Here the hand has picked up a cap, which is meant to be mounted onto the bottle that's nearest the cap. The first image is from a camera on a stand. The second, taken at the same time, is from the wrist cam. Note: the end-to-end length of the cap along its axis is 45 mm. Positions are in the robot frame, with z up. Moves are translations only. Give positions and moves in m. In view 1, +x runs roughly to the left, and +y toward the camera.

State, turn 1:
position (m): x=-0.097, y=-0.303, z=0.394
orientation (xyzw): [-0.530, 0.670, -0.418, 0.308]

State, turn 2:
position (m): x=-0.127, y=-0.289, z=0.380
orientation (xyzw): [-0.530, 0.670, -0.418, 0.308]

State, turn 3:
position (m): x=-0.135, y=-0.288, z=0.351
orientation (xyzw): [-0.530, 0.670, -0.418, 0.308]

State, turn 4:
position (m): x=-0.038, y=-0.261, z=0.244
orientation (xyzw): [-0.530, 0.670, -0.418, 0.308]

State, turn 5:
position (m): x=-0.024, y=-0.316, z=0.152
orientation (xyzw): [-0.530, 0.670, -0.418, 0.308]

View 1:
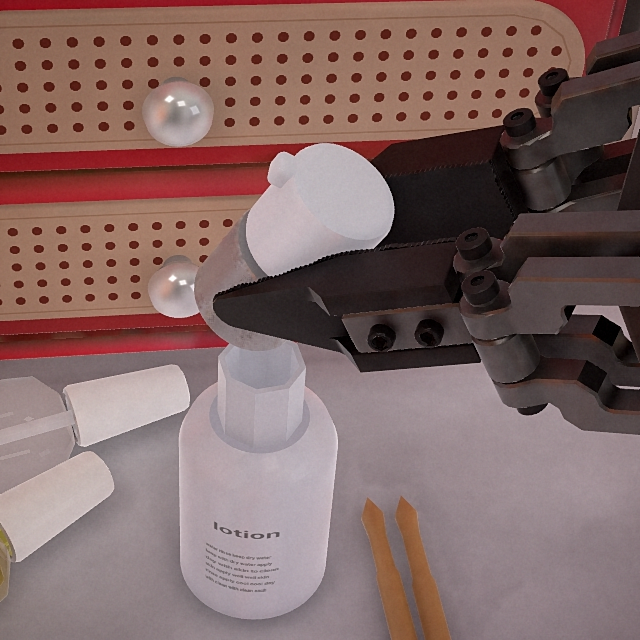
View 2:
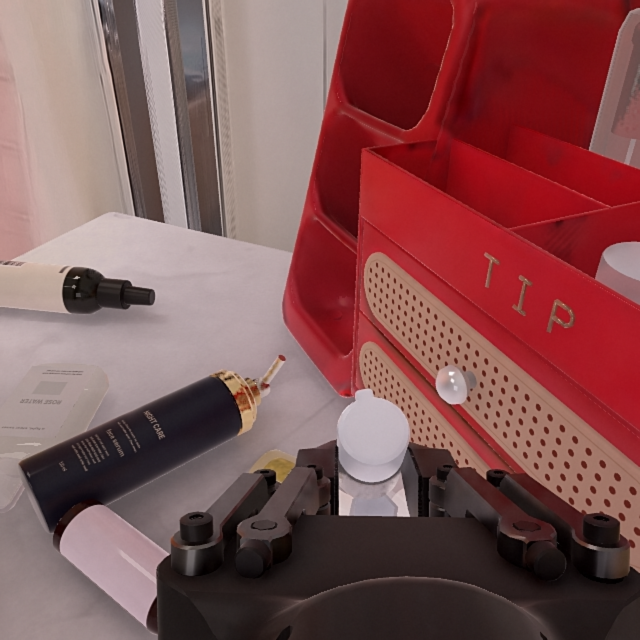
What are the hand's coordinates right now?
x=-0.024, y=-0.316, z=0.152
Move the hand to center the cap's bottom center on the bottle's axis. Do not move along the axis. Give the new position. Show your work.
Now at x=-0.024, y=-0.316, z=0.152
Move by x=-0.004, y=-0.002, z=0.000
x: -0.024 - 0.004 = -0.028
y: -0.316 - 0.002 = -0.318
z: 0.152 + 0.000 = 0.152
Answer: x=-0.028, y=-0.318, z=0.152
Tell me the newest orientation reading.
[-0.530, 0.670, -0.418, 0.308]
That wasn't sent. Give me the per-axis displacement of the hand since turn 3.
x=0.111, y=-0.028, z=-0.199
